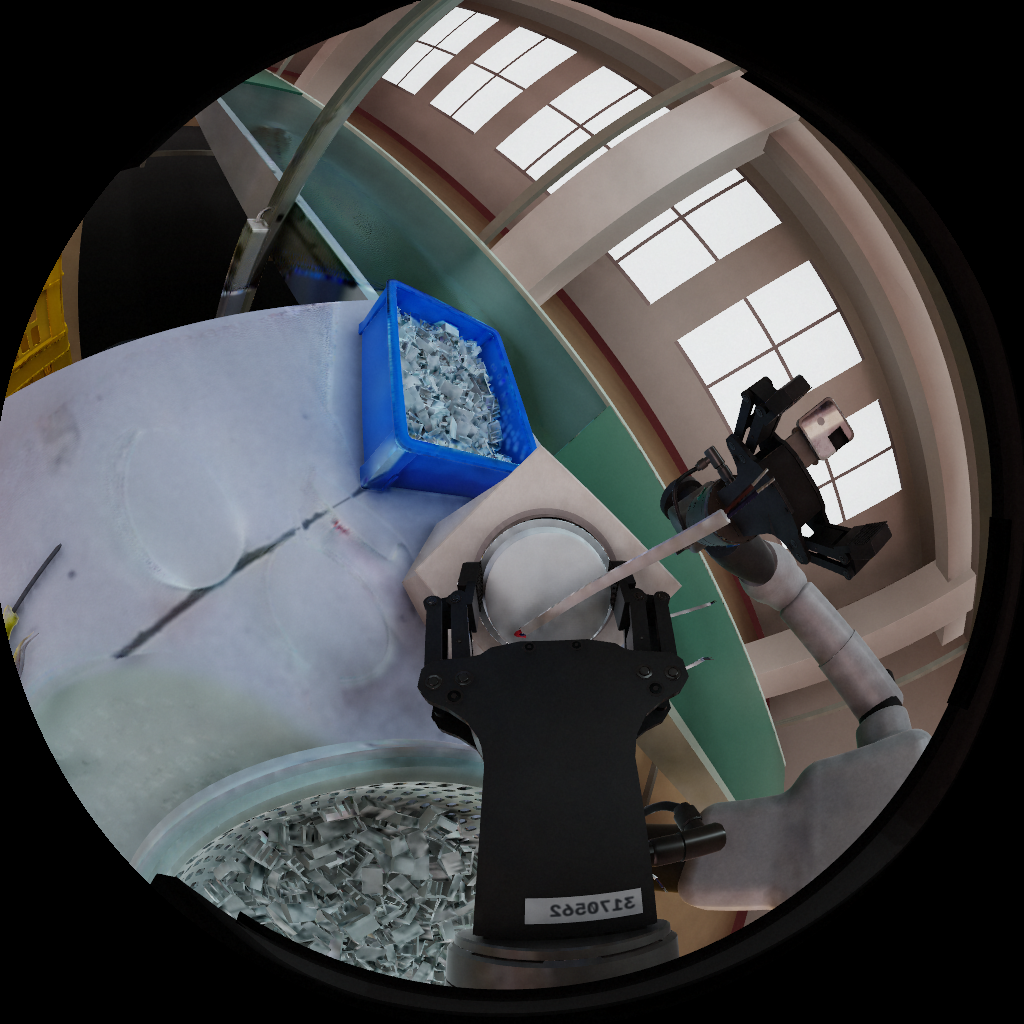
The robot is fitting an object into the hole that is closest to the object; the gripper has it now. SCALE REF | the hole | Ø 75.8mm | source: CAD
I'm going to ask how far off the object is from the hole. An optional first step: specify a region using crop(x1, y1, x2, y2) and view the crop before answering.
crop(350, 400, 660, 710)
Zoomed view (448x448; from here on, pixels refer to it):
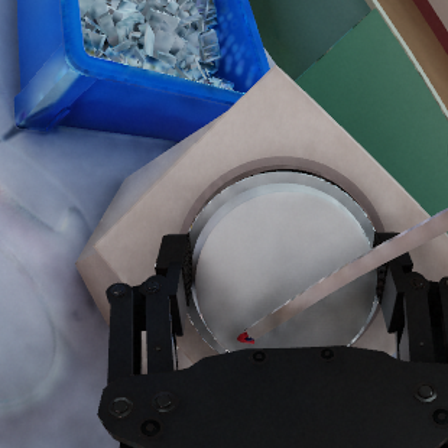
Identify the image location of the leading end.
(282, 274)
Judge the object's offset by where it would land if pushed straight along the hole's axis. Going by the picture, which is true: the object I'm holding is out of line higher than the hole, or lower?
lower
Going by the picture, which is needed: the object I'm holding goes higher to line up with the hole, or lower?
higher
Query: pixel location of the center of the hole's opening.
(280, 264)
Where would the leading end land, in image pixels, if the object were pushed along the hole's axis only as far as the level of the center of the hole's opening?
(284, 272)
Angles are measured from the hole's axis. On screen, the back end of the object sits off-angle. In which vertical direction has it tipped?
Down
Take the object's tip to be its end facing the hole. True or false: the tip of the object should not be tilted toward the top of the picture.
True
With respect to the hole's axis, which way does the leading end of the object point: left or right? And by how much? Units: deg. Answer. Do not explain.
11° left
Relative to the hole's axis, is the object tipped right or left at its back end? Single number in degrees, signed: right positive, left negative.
11
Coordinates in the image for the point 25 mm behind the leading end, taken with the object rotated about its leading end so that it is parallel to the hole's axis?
(273, 280)
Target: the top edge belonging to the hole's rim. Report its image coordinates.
(279, 164)
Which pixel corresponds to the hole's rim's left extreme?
(183, 263)
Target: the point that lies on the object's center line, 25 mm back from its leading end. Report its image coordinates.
(288, 285)
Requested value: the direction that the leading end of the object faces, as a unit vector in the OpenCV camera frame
[0.01, 0.08, 1.00]
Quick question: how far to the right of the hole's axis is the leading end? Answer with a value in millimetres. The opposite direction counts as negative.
1.8
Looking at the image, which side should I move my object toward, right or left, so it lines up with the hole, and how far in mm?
Left, 1.8 mm
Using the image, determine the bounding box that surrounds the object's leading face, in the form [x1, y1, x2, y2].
[179, 171, 382, 372]
